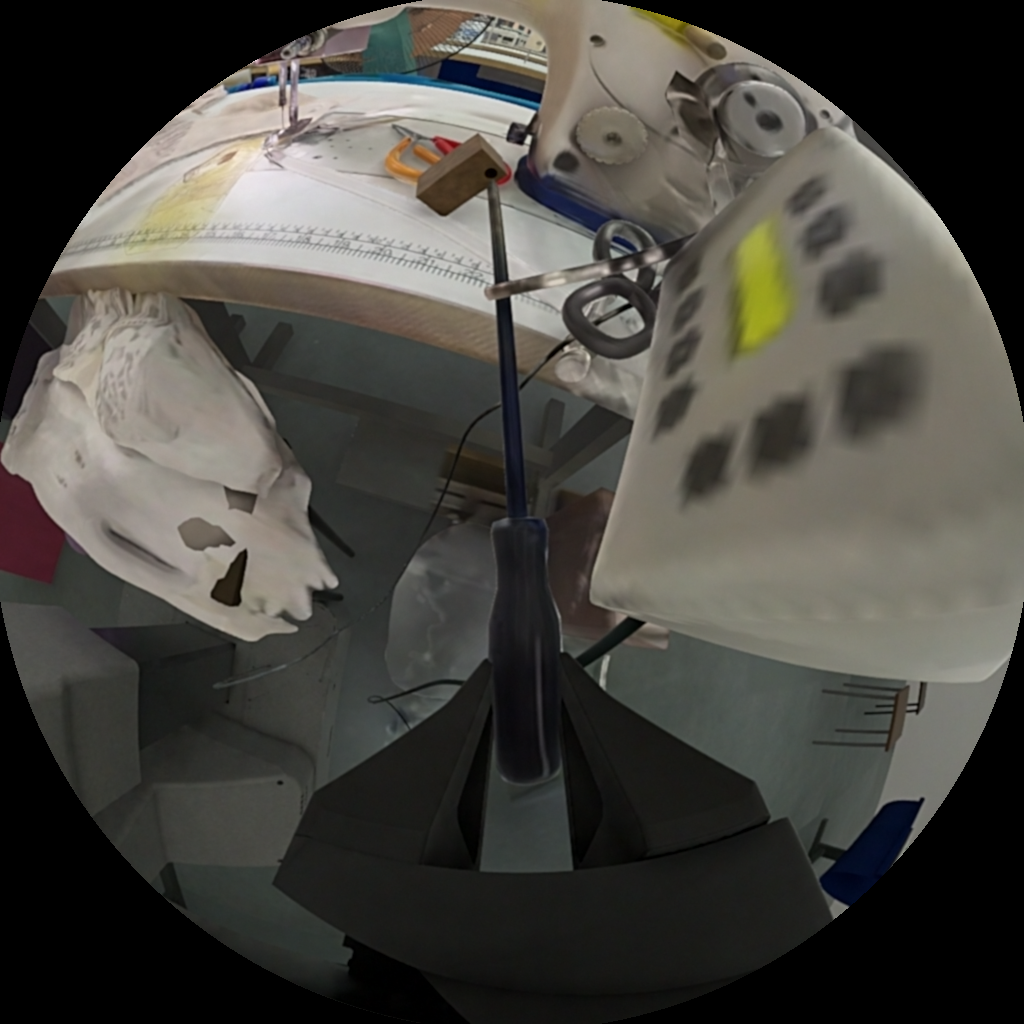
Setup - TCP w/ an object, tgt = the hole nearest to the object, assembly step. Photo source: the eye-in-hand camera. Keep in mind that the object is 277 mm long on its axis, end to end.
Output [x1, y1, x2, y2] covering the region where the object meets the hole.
[460, 120, 560, 220]
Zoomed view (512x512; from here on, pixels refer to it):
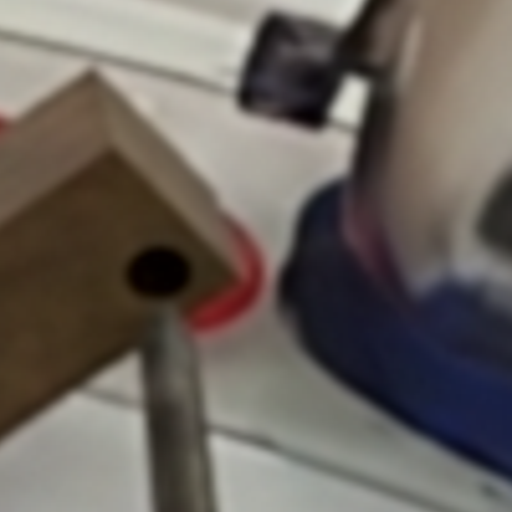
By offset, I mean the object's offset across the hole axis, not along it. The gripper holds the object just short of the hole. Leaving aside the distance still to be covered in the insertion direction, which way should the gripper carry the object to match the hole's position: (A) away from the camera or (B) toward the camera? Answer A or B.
B
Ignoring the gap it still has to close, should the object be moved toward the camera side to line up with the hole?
Yes
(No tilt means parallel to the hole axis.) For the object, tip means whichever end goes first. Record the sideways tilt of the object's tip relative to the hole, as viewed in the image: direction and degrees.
Right, 4°
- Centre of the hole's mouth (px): [158, 273]
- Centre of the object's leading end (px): [164, 308]
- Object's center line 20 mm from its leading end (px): [169, 389]
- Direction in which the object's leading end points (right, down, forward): [-0.06, -0.99, 0.15]
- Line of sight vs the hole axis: 24 degrees
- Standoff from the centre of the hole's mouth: 0.28 cm
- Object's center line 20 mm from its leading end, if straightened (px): [182, 379]
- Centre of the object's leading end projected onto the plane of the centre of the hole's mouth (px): [162, 298]
